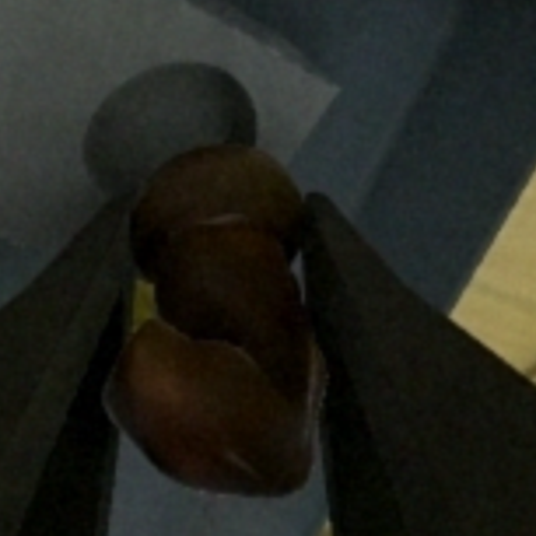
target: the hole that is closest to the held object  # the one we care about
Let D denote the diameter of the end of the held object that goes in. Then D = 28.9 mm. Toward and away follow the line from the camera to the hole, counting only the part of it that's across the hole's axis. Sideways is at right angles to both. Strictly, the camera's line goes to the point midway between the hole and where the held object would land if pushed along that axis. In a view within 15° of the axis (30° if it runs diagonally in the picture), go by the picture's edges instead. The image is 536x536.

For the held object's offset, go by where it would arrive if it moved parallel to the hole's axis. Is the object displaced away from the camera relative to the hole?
Yes
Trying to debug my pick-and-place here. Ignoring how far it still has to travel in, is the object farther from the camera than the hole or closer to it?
Farther
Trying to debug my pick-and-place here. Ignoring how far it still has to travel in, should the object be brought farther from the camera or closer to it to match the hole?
Closer
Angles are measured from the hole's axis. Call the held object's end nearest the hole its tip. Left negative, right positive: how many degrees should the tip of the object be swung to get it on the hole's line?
-13°
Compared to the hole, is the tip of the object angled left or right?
Right.
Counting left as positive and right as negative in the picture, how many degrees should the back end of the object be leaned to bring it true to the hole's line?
-13°
